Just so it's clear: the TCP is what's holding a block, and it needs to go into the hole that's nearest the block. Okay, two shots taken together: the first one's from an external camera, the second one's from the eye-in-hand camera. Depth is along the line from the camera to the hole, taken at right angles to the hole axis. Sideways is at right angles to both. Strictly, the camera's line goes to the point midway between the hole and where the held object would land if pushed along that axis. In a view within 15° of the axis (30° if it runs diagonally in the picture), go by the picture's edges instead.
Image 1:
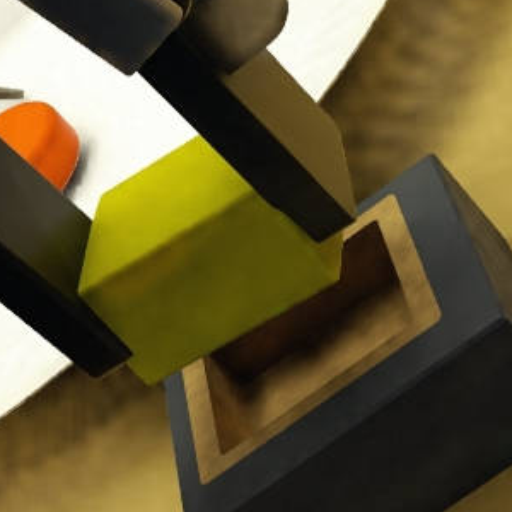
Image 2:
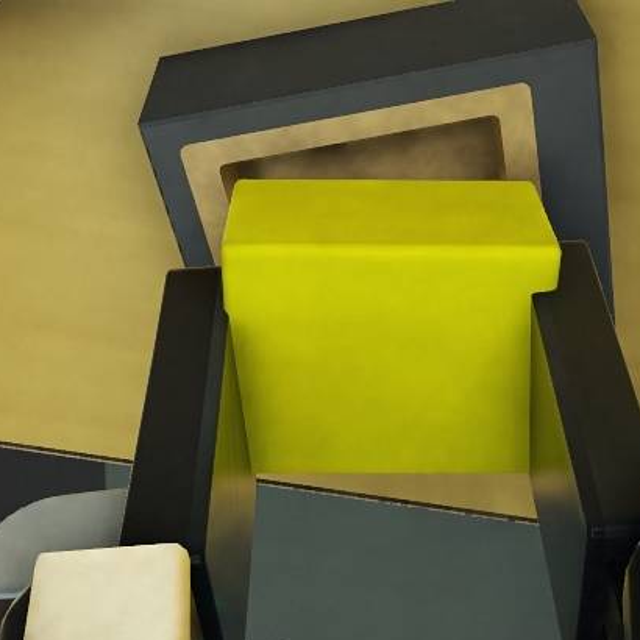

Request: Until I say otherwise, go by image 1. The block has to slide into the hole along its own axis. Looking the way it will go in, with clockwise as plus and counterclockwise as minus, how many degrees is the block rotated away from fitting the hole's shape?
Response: +12°

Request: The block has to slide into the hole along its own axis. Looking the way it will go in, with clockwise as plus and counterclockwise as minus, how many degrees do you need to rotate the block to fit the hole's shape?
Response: -12°

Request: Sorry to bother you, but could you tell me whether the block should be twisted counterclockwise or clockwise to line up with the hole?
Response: Counterclockwise

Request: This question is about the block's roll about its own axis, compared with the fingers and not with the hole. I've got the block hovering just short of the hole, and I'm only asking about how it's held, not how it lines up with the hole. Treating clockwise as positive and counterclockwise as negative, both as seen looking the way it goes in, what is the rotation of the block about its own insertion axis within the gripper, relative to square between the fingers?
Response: 5°

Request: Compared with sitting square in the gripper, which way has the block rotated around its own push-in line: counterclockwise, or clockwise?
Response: It has rotated clockwise, by 5 degrees.

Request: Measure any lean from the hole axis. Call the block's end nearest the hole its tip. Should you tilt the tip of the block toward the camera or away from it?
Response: away

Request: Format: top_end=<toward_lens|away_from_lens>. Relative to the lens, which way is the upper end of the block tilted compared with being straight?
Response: top_end=away_from_lens

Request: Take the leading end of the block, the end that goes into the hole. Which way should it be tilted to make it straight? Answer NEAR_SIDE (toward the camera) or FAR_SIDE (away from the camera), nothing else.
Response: FAR_SIDE
